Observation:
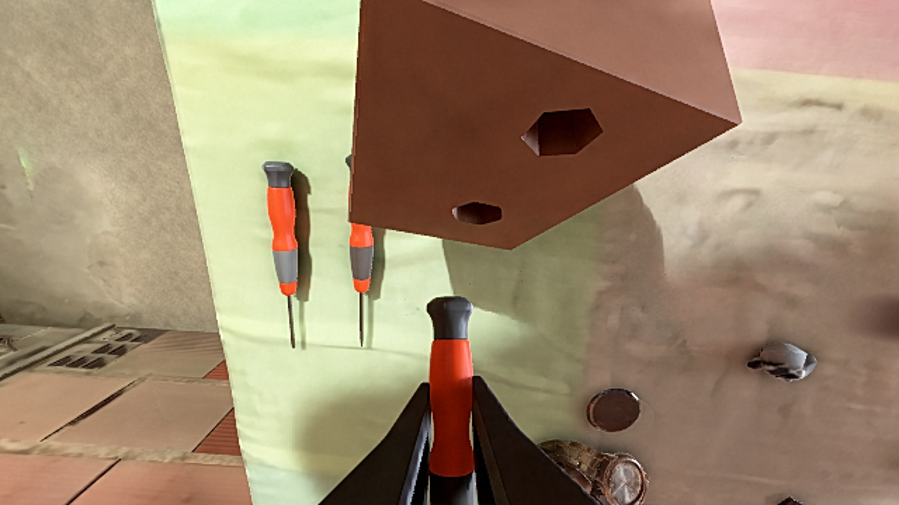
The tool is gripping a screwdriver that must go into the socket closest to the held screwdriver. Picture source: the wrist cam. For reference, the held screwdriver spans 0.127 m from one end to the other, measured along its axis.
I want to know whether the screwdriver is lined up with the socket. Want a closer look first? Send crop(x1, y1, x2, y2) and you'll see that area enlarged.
crop(210, 65, 650, 505)
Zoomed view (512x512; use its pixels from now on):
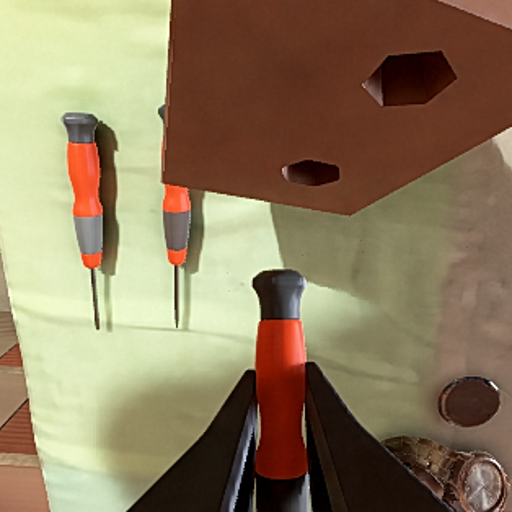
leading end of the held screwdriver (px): (279, 271)
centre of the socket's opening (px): (311, 174)
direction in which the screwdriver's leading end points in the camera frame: [-0.01, -0.96, 0.29]
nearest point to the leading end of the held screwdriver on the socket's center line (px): (307, 267)
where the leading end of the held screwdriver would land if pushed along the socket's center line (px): (284, 185)
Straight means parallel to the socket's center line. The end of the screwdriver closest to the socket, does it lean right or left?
It leans left.
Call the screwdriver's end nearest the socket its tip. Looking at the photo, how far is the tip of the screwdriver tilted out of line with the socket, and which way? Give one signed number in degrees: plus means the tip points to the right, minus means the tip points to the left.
-4°
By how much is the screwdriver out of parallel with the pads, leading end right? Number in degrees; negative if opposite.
0
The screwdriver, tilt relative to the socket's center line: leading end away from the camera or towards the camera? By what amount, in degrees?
1° towards
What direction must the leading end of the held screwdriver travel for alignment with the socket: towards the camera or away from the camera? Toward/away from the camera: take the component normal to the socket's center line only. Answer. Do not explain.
towards
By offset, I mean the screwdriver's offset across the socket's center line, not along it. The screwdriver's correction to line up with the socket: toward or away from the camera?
Toward
